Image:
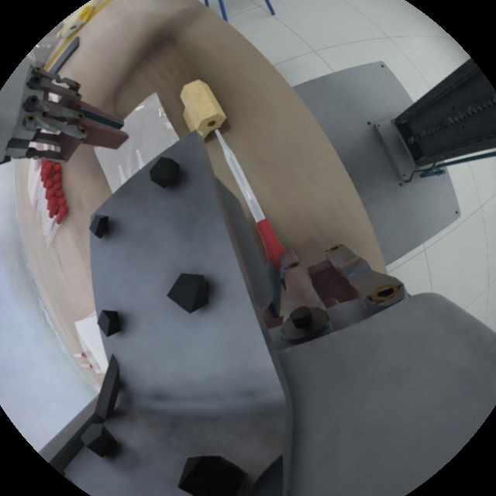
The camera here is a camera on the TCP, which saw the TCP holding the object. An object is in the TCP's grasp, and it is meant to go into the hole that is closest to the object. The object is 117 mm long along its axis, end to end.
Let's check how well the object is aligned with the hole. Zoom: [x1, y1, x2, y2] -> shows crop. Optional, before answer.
[160, 80, 260, 180]
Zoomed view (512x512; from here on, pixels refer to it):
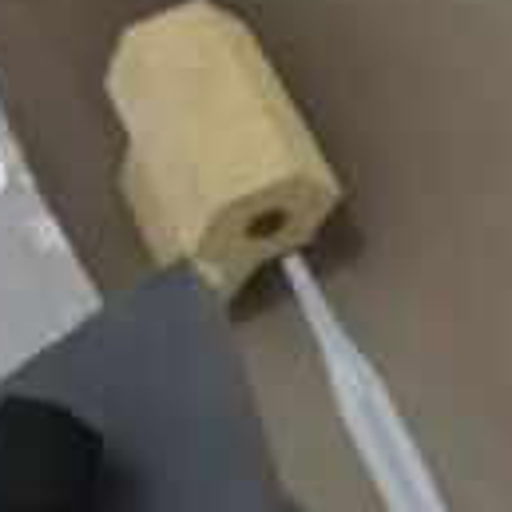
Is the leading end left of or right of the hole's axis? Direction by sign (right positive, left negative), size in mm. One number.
0.9
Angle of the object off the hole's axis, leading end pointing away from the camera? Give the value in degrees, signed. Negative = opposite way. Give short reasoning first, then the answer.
If it were straight, the object would be seen about 61° from end-on
It's seen about 62° from end-on
Its tail end leans 62 - 61 = 1° away from the camera, so its leading end points towards the camera
Answer: -1
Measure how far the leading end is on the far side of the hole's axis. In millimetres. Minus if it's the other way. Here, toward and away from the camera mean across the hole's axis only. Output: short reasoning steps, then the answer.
Leading end at [291, 260], hole at [266, 224]
Gap along the axis ≈ 6.1 mm
Pushed straight in, it lands at [275, 230]
Its miss has a component of 9.3 px away from the camera
Scale that way ≈ 3.17 px/mm
Offset = 9.3 / 3.17 = 2.9 mm
Answer: 2.9
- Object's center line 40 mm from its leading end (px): [402, 480]
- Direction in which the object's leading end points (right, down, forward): [-0.43, -0.90, -0.11]
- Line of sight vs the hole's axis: 59°
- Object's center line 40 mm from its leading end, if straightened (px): [402, 479]
